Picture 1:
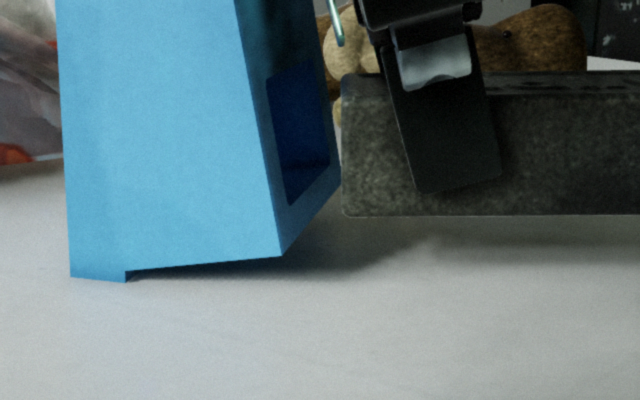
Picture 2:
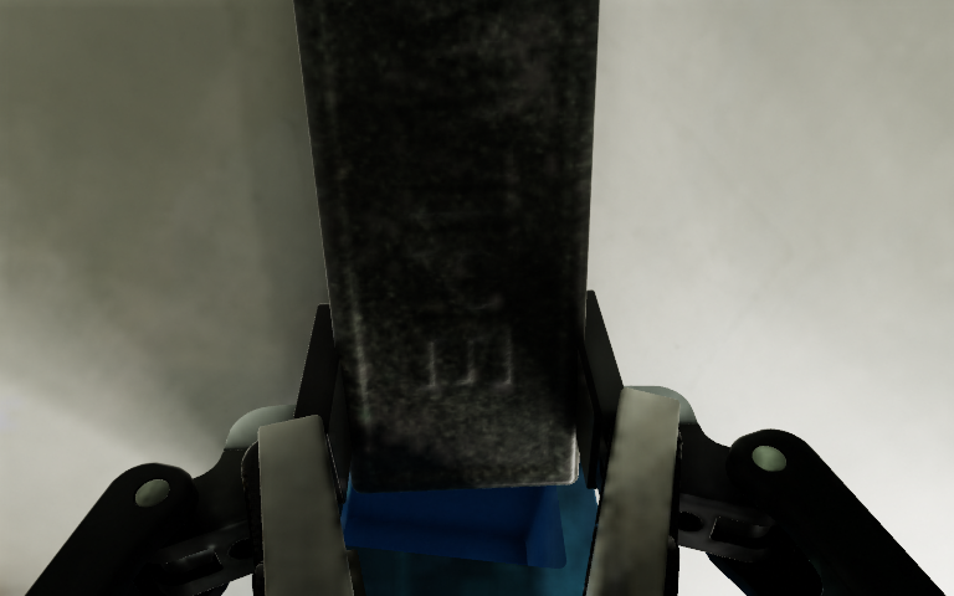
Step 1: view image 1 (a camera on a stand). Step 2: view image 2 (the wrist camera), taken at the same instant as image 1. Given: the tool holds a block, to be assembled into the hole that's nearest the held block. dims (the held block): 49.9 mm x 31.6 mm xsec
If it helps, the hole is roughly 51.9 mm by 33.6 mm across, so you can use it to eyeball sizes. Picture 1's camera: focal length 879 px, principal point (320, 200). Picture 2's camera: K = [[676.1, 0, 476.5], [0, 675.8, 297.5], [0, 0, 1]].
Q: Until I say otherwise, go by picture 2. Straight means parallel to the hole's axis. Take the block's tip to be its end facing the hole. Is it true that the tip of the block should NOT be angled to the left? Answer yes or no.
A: no

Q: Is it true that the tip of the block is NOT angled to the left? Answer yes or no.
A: yes

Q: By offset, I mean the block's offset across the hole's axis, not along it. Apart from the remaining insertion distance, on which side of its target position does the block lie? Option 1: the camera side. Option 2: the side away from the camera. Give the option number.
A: 2

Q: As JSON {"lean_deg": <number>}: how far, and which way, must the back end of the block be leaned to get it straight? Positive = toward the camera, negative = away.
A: {"lean_deg": 7}
